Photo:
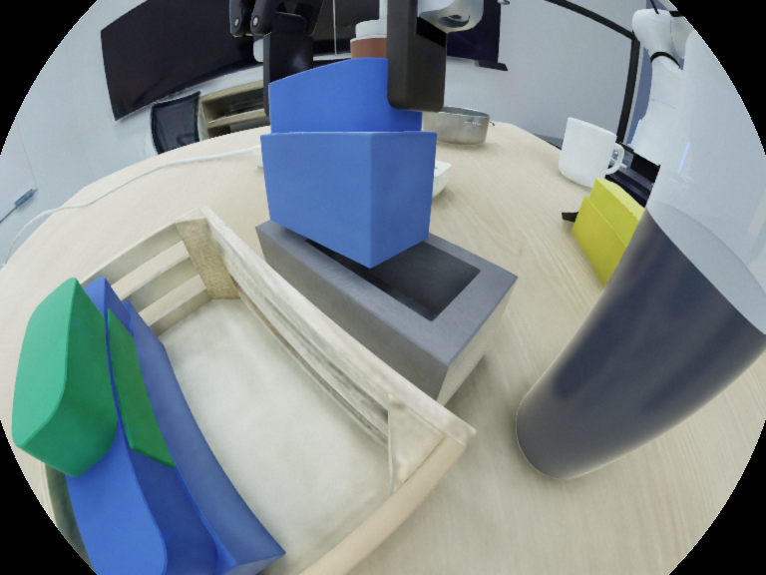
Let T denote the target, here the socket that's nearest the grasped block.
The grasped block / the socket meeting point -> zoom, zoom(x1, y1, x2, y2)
zoom(210, 10, 650, 450)
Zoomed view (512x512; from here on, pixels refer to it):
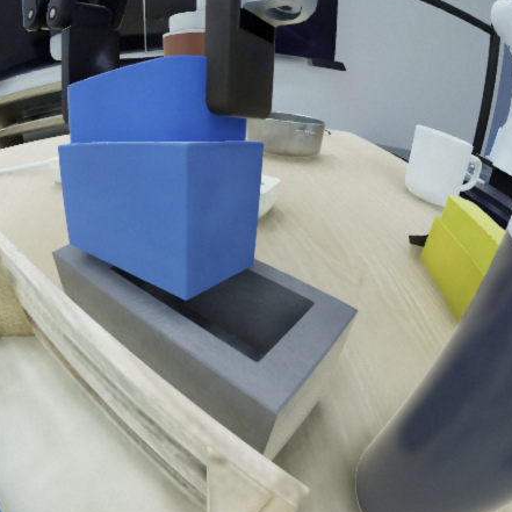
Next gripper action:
Tilt the grasped block's back end 2° left and 8° toward the camera, pivoting on its bottom. Shift the grasped block 17.2 mm right and 12.0 mm toward the camera. Then guide it straight in.
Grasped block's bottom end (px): (151, 251)
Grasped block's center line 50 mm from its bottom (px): (146, 99)
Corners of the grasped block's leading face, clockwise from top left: (68, 243), (131, 223), (254, 264), (186, 300)
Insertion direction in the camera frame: [0.01, 0.73, 0.69]
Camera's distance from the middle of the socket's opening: 10.5 cm
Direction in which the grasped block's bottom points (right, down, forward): [-0.02, 0.82, 0.57]
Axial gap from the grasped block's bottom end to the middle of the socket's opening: 6.1 mm
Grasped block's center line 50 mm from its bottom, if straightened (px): (137, 100)
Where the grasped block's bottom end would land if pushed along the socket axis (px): (153, 266)
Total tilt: 9°
